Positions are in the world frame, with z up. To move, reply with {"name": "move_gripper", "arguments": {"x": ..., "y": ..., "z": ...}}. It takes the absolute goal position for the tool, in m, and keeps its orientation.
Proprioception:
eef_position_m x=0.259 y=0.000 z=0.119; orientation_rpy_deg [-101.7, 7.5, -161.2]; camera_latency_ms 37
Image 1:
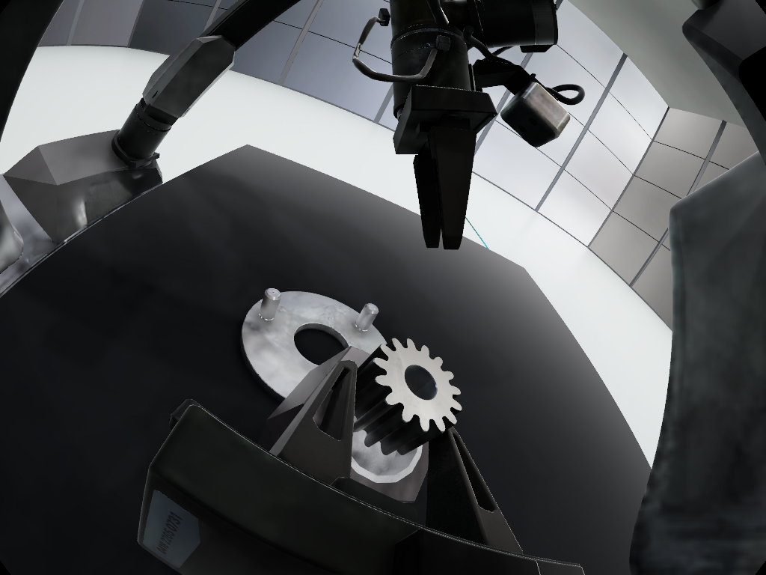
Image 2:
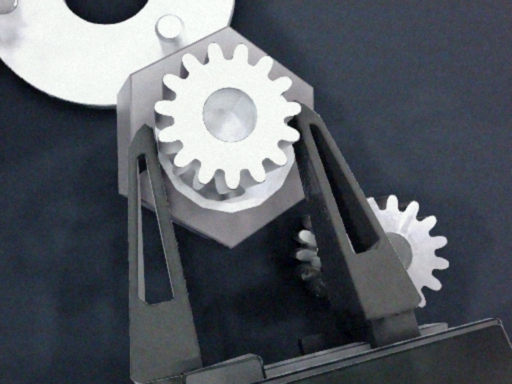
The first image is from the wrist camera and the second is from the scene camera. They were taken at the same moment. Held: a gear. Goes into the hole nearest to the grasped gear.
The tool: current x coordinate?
0.259 m
